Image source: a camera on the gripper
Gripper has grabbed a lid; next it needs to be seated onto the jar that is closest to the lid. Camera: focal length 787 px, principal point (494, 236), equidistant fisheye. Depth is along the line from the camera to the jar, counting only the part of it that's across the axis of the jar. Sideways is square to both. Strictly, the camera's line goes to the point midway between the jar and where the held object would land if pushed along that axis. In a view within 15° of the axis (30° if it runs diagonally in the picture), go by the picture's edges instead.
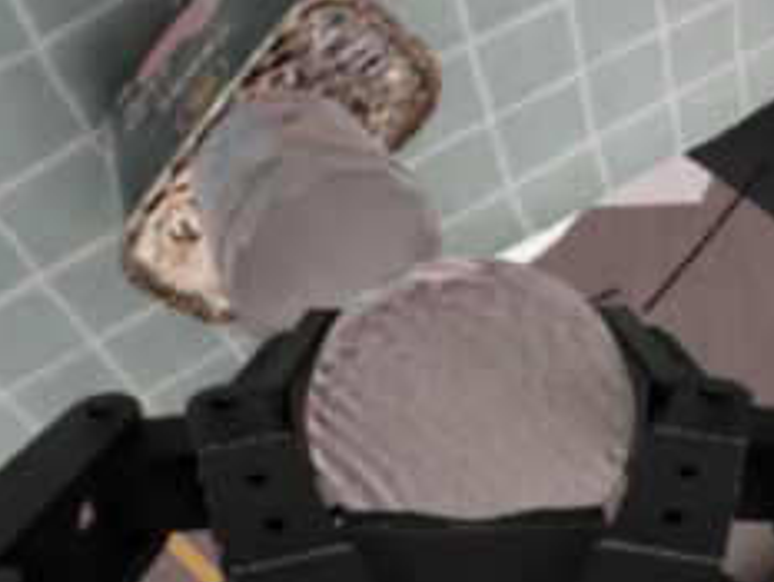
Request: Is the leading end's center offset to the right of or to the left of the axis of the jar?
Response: Right

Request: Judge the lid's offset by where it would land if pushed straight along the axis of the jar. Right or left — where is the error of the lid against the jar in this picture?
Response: Right

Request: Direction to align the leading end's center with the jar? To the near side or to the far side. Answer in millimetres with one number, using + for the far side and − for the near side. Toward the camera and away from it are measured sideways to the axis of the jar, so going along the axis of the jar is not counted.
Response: -2.8

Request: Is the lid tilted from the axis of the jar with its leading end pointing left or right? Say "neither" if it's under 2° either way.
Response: Right

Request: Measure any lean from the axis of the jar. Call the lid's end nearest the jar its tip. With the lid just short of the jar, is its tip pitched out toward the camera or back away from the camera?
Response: Back away from the camera

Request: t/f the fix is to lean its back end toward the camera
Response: false
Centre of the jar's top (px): (339, 271)
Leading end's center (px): (469, 401)
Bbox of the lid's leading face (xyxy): [315, 254, 624, 520]
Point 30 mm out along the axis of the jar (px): (395, 359)
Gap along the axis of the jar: 45.4 mm
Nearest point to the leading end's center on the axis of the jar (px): (431, 415)
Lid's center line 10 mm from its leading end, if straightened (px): (497, 439)
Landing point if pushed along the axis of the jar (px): (371, 262)
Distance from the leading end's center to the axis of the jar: 7.4 mm
